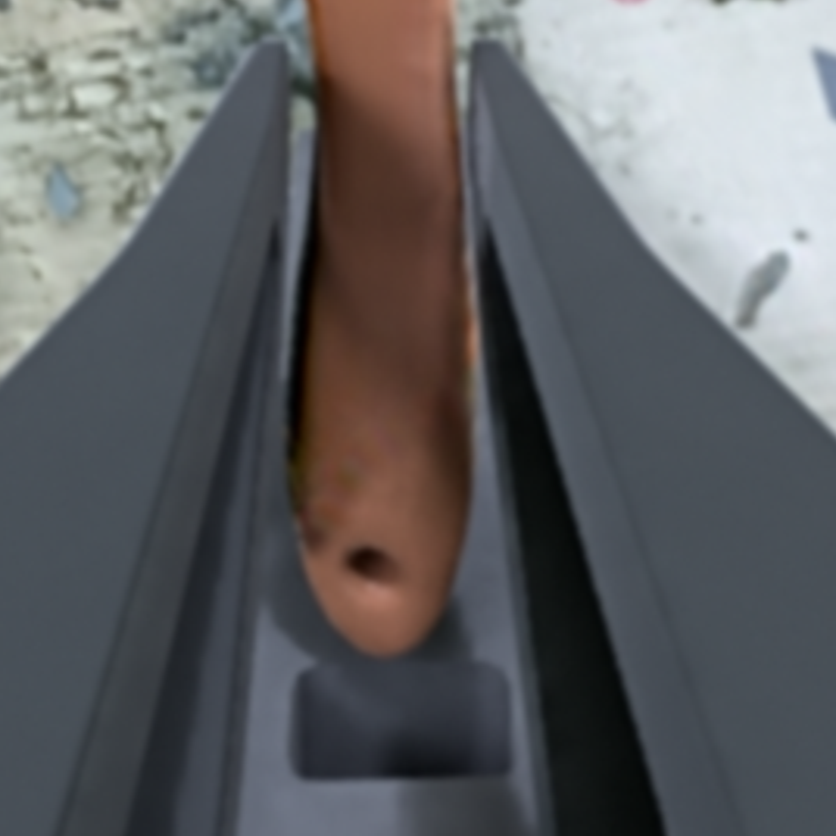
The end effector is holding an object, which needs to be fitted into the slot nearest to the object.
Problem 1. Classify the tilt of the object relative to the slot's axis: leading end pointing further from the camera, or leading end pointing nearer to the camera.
Further
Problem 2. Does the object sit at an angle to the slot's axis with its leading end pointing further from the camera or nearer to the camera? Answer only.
Further
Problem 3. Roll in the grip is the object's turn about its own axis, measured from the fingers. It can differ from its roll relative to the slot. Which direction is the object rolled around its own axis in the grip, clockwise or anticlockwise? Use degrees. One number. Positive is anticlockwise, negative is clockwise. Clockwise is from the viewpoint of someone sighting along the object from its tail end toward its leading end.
-12
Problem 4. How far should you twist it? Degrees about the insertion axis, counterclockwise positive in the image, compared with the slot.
+13
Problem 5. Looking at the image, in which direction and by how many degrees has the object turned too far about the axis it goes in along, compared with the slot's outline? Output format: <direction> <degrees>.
clockwise 13
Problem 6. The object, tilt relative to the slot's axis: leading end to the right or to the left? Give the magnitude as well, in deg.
Left, 1°
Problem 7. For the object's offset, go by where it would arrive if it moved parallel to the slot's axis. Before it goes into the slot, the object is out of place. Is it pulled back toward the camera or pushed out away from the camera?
Pushed out
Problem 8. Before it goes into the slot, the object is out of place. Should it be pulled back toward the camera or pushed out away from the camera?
Pulled back
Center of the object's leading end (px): (381, 624)
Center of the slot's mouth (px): (402, 718)
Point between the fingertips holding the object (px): (379, 86)
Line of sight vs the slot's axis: 42°
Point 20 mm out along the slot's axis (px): (398, 525)
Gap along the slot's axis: 4.5 mm
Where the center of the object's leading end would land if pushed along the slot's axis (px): (382, 665)
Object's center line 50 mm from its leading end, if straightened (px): (372, 163)
